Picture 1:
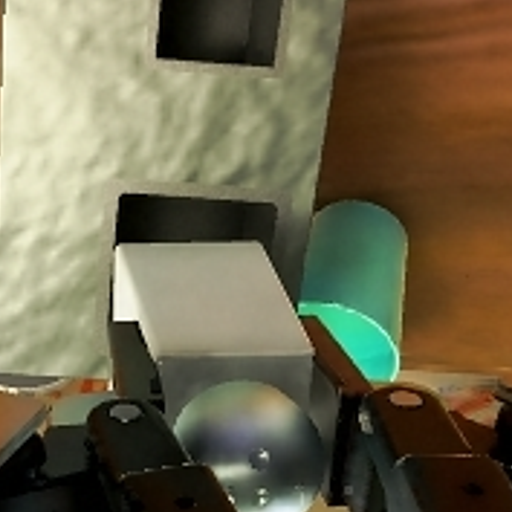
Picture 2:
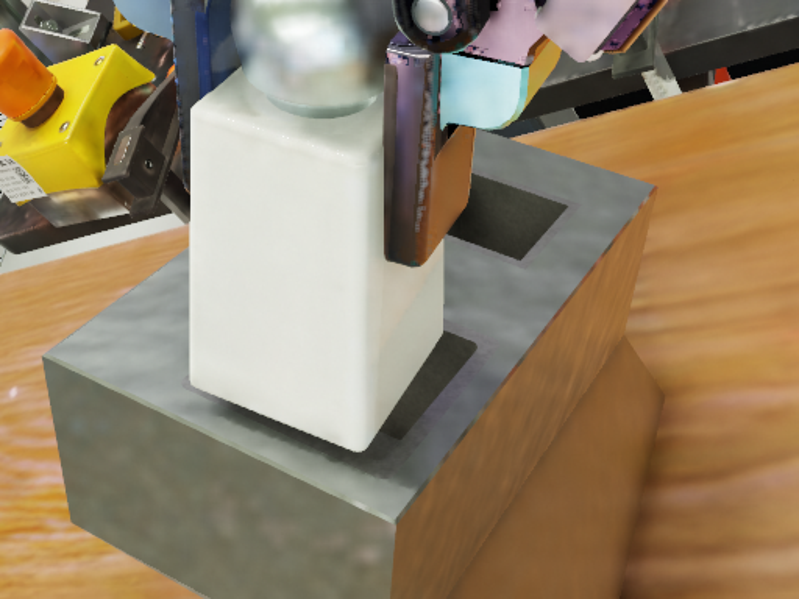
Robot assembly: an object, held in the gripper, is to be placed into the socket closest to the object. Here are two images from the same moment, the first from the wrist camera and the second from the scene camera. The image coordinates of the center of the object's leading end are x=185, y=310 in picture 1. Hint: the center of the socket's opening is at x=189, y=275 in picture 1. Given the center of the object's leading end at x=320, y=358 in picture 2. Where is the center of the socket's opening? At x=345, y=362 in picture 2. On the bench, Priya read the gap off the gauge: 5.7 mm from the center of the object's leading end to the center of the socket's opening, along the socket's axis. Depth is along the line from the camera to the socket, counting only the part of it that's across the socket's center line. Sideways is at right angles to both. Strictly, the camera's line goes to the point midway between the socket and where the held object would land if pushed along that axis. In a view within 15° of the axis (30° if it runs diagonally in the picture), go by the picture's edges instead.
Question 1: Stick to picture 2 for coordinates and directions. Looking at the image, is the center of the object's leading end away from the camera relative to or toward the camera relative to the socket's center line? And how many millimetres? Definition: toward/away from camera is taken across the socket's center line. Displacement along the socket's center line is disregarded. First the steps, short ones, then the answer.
Picture 2: leading end at x=320, y=358, socket at x=345, y=362
Picture 1: leading end at x=185, y=310, socket at x=189, y=275
Let g be the gap along the axis, d the offset away from picture 2's camera, and s the offset to the right in picture 2
s ≈ -4.7 mm
In picture 2 it looks 0.6 mm out along the axis: 0.76 g + 0.65 d + 0.01 s = 0.6
In picture 1 it looks 7.1 mm out along the axis: 0.29 g - 0.96 d + 0.01 s = 7.1
Solving: g = 5.7 mm, d = -5.7 mm
So: Toward, 5.7 mm
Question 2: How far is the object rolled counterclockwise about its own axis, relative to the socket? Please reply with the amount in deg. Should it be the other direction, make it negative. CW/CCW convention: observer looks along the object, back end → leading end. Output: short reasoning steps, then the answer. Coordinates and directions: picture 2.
Across its leading end, its midline runs from x=238, y=327 to x=406, y=391
Matched to the socket, that would run from x=242, y=323 to x=403, y=395
So it's rolled about 5° counterclockwise
So: 5
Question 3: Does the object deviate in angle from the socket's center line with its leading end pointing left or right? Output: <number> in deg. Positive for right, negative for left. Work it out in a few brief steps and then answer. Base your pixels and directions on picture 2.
Leading end at x=320, y=358
50 mm back along its center line: x=321, y=125
If it were straight, that would be at x=325, y=113
The difference has a component of 3.6 px left
At about 6.5 px/mm, that's 3.6 / 6.5 = 0.6 mm
Its back end leans asin(0.6 / 50) = 1° that way, so its leading end points right
So: 1
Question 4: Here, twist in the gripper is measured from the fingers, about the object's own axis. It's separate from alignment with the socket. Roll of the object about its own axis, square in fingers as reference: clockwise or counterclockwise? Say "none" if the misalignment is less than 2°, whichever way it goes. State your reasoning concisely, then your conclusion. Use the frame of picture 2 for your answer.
Across its leading end, its midline runs from x=238, y=327 to x=406, y=391
Square in the fingers, that would run from x=237, y=328 to x=407, y=389
So it's rolled about 1° clockwise
So: none
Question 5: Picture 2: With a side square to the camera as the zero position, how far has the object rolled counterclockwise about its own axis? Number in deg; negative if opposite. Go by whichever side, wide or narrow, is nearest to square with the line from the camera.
-28
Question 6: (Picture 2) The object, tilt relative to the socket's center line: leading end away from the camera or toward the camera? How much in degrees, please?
Away, 4°
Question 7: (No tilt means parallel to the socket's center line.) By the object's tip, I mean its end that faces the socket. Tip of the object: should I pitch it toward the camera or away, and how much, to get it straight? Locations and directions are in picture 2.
Toward, 4°
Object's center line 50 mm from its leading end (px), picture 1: x=225, y=410
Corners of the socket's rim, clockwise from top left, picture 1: x=118, y=192, x=278, y=203, x=256, y=353, x=105, y=343
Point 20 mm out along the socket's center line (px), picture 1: x=201, y=299
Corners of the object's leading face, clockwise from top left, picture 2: x=285, y=274, x=445, y=332, x=362, y=457, x=186, y=386
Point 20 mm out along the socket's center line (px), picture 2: x=348, y=277
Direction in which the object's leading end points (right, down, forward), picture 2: [-0.05, 0.75, 0.66]
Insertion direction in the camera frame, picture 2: [-0.06, 0.80, 0.60]
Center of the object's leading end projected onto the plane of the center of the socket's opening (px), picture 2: x=320, y=381
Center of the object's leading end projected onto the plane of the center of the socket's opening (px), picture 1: x=182, y=303
